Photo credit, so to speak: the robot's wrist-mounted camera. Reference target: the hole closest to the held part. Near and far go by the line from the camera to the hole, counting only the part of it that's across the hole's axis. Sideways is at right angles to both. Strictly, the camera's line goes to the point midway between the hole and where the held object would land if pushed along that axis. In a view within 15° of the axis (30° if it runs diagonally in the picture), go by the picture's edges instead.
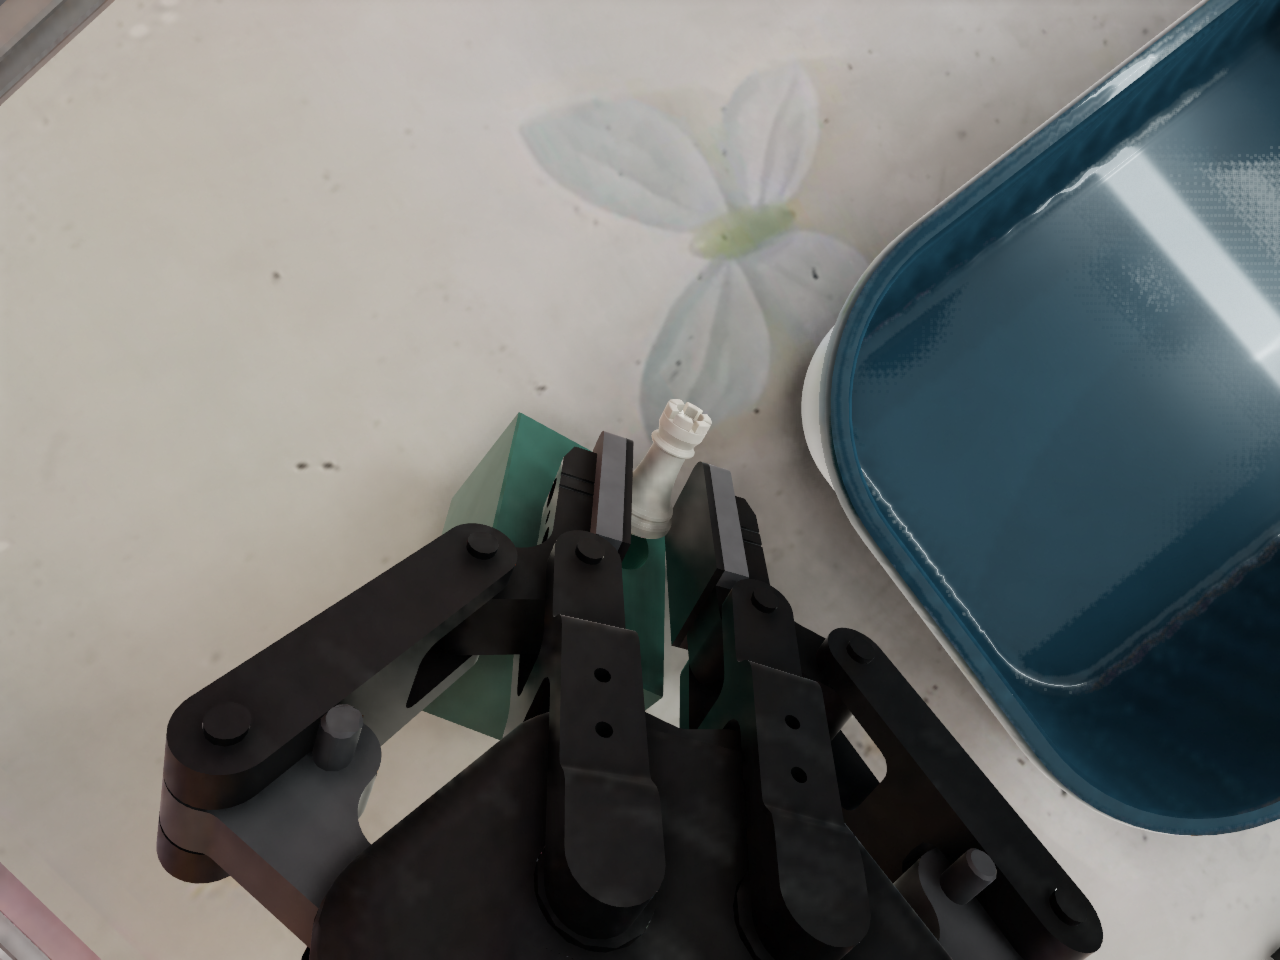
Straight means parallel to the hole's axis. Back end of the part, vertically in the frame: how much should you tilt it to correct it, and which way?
14.4°, down

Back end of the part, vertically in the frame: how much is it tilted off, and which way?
14.4°, up

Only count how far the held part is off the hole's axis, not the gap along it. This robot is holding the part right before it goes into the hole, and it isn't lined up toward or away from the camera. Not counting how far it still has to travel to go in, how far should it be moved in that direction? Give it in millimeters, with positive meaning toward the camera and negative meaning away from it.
-2.7 mm

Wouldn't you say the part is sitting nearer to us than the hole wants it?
Yes
